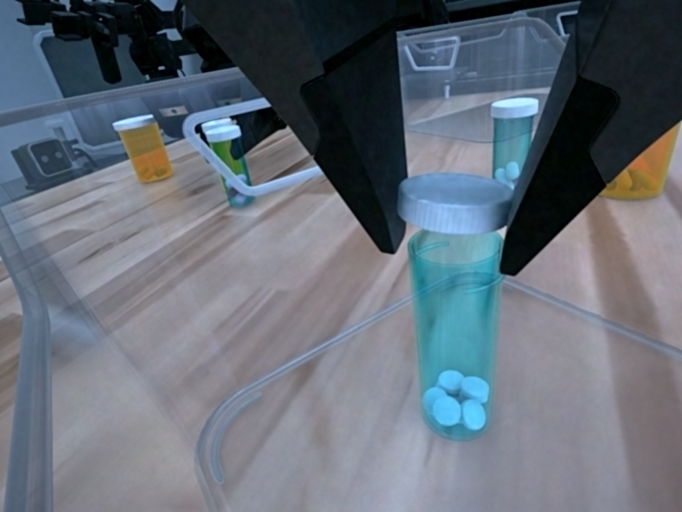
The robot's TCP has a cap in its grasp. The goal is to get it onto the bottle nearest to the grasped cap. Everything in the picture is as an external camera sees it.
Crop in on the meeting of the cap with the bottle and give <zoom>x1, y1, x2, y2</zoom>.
<zoom>390, 140, 560, 310</zoom>
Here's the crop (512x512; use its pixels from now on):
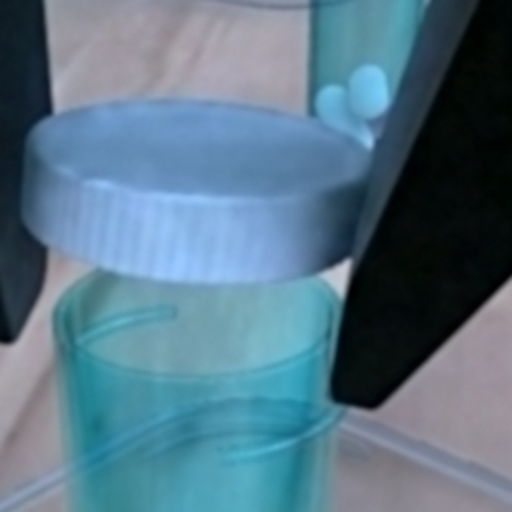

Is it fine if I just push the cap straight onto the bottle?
Not yet. Tilt the cap's upper end 7.0° left and 3.3° towards the camera, pivoting on its bottom. Move the cap 2.5 mm towards the camera. Then slide it straight on.
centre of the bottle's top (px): (193, 308)
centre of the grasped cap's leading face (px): (186, 221)
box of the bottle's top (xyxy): [51, 247, 346, 381]
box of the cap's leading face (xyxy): [22, 168, 360, 288]
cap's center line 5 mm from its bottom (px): (193, 161)
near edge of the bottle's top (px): (194, 381)
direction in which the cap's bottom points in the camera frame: [0.01, 0.89, 0.46]
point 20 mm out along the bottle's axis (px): (191, 66)
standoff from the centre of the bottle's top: 6.6 mm
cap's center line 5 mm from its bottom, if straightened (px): (185, 162)
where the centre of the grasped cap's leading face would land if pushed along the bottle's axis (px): (187, 294)
